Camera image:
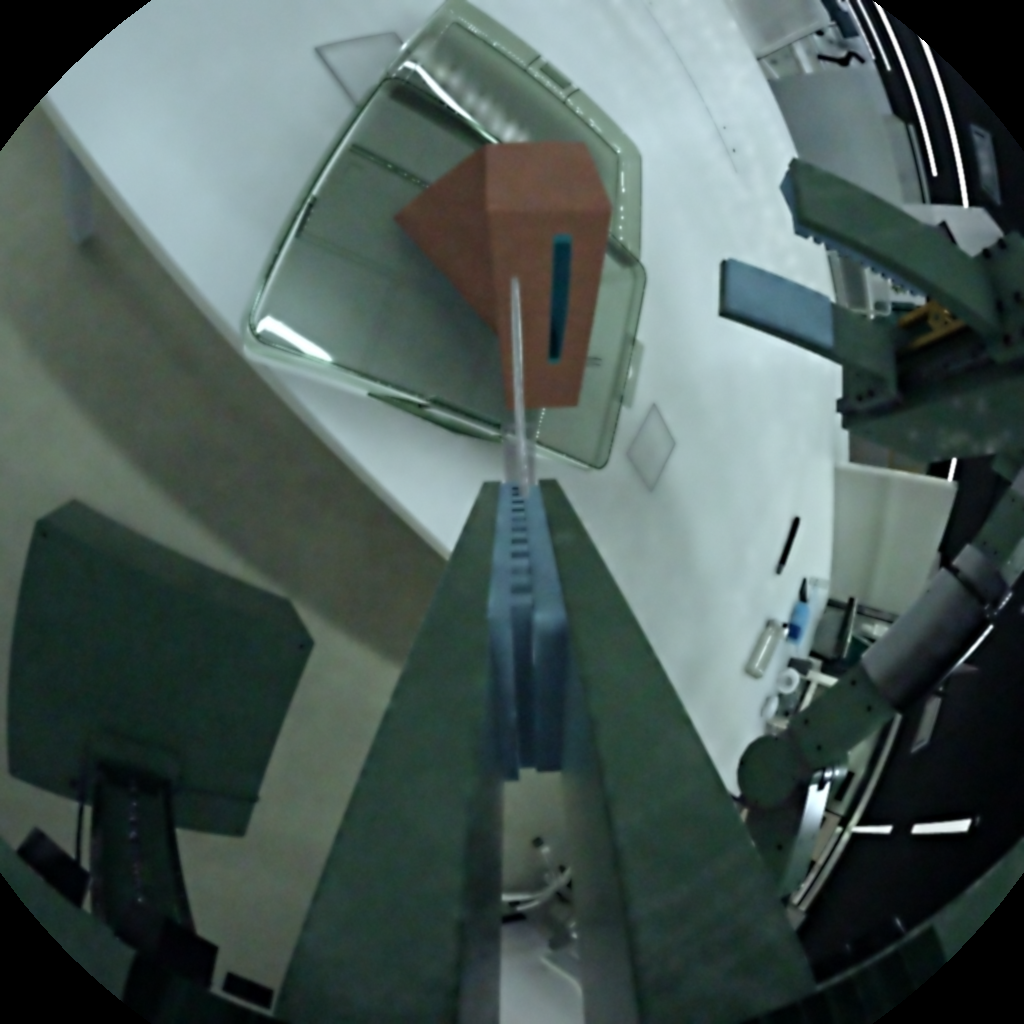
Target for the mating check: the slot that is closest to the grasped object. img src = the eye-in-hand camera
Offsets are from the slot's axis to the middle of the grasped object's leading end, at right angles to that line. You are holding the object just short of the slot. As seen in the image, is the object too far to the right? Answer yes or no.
No
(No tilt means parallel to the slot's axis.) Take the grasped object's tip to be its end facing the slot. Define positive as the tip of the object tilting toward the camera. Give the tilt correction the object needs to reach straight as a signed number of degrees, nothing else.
10
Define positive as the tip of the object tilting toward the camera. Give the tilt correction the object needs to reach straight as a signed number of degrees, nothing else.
10
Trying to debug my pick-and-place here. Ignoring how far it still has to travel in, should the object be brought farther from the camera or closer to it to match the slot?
Closer
